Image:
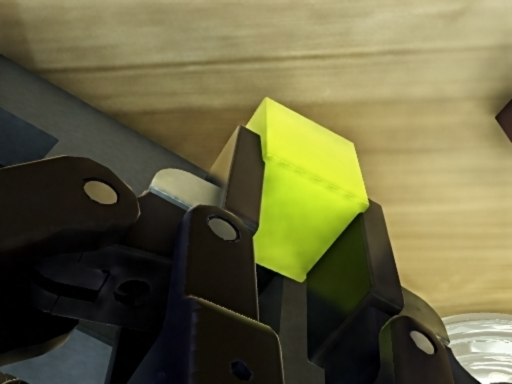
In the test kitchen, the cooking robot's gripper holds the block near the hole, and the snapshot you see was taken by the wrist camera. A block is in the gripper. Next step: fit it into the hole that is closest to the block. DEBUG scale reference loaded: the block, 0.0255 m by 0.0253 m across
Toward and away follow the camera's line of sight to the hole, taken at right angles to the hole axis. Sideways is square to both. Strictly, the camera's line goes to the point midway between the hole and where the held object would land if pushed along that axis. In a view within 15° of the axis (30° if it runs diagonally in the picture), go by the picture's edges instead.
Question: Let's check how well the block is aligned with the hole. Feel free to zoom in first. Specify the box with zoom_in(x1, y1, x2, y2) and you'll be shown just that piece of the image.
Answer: zoom_in(90, 104, 370, 384)
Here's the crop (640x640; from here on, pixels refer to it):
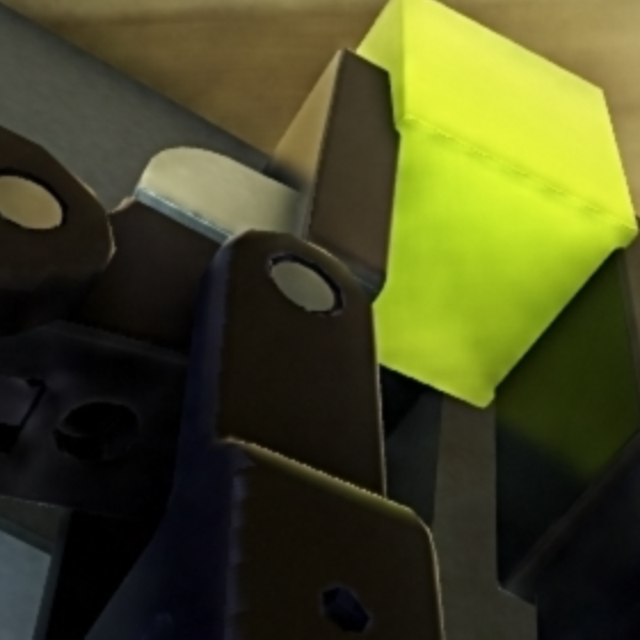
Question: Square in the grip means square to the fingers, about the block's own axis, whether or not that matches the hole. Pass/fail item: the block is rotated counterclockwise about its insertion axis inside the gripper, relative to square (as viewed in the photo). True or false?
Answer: True
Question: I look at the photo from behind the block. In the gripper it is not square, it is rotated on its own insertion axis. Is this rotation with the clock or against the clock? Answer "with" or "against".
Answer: against
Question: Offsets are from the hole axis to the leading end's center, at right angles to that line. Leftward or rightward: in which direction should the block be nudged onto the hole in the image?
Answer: Rightward
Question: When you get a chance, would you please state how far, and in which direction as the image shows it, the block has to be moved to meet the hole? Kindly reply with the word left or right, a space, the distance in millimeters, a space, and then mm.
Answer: right 2.2 mm
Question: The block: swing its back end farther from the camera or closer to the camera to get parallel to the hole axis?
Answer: Farther
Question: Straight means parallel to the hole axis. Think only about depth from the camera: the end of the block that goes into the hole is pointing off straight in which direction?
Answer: Away from the camera
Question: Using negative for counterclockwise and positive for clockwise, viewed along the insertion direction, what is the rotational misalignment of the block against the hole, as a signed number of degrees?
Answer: -7°
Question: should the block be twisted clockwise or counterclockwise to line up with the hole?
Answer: clockwise
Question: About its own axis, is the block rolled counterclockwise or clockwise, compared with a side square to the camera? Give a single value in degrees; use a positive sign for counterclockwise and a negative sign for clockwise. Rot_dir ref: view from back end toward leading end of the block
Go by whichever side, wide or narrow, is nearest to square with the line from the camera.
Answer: +23
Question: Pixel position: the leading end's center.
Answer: (377, 283)
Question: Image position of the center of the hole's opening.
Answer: (324, 385)
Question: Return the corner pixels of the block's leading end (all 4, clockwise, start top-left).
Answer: (278, 165), (470, 256), (484, 412), (263, 316)
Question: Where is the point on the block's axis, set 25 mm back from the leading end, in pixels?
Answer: (507, 111)
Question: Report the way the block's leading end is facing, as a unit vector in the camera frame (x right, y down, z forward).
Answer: [-0.51, 0.70, 0.51]
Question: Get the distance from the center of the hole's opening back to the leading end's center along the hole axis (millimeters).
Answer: 14.8 mm
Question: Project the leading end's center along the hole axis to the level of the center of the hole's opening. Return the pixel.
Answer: (308, 374)
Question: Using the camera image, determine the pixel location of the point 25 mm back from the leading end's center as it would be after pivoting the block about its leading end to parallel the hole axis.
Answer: (509, 108)
